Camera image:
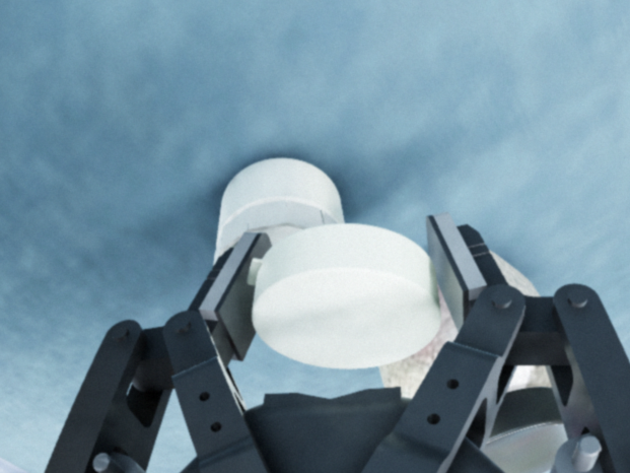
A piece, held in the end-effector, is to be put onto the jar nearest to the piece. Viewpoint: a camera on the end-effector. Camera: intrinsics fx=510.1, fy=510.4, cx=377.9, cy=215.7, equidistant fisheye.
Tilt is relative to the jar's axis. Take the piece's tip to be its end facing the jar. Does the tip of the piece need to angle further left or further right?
Further left

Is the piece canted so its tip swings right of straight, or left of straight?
Right

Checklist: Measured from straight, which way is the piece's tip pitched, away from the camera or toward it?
The tip is pitched 8.9° toward the camera.

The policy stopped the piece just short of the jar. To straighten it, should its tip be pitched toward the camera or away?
Its tip should be pitched away from the camera.

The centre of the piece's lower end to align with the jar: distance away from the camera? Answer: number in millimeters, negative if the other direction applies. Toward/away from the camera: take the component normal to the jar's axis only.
21.3

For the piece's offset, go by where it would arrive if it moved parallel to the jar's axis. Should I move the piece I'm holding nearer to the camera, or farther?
I should move it farther.

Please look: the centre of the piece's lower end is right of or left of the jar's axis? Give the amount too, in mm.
Right, 20.7 mm

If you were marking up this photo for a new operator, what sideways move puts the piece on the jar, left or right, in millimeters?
Left, 20.7 mm

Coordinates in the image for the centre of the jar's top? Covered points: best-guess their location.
[283, 279]

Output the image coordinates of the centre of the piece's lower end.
[346, 282]

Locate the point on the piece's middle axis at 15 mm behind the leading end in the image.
[346, 325]

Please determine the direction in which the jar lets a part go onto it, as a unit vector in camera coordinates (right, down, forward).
[-0.17, -0.60, 0.78]

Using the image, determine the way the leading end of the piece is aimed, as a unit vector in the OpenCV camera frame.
[-0.03, -0.72, 0.69]

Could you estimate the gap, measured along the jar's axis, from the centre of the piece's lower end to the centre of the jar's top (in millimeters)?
25.9 mm

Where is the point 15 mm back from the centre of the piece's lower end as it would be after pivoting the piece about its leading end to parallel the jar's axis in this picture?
[353, 319]

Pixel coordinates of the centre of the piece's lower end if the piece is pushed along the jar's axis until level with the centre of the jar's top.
[337, 228]
